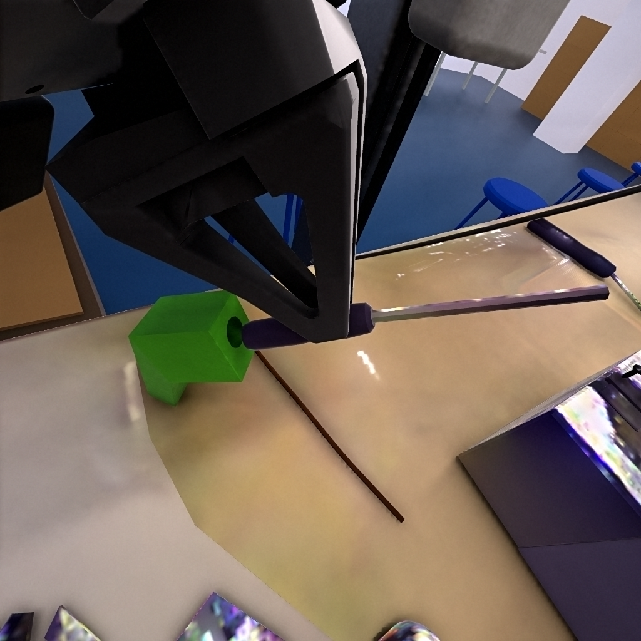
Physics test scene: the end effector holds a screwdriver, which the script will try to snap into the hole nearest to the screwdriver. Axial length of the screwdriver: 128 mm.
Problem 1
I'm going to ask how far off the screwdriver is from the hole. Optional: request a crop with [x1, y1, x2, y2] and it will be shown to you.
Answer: [200, 270, 300, 370]
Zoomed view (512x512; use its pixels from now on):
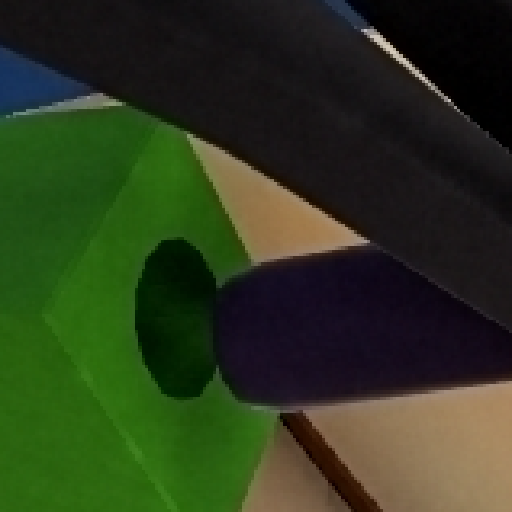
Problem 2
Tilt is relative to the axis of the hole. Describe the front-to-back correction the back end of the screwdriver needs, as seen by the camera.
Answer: Leaning away from the camera
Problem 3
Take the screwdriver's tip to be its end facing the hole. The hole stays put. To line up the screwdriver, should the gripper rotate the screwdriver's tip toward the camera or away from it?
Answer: Rotate the tip 3.3° toward the camera.
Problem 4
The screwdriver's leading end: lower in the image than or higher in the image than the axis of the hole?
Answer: lower
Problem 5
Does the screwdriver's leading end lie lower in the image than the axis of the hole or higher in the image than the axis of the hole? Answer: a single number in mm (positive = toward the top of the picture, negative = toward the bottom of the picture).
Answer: -2
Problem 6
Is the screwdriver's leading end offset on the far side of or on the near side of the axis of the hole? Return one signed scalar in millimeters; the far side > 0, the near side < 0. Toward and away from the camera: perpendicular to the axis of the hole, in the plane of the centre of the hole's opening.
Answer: -2
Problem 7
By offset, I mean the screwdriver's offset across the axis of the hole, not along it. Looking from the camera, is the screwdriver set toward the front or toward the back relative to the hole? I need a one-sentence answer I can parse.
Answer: It is set toward the front.
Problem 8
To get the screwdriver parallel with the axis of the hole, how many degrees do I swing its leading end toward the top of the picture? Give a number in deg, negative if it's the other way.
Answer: 4.0
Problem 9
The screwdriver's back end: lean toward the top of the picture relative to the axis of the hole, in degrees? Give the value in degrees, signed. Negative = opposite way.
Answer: 4.0
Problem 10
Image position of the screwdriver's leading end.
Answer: (238, 341)
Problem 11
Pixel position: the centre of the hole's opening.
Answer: (181, 319)
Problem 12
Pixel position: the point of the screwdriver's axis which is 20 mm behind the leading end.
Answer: (450, 312)
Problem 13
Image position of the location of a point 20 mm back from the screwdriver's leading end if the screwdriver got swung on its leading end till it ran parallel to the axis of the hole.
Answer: (457, 329)
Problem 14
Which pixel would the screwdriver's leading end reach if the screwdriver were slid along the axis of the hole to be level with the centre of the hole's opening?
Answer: (169, 345)
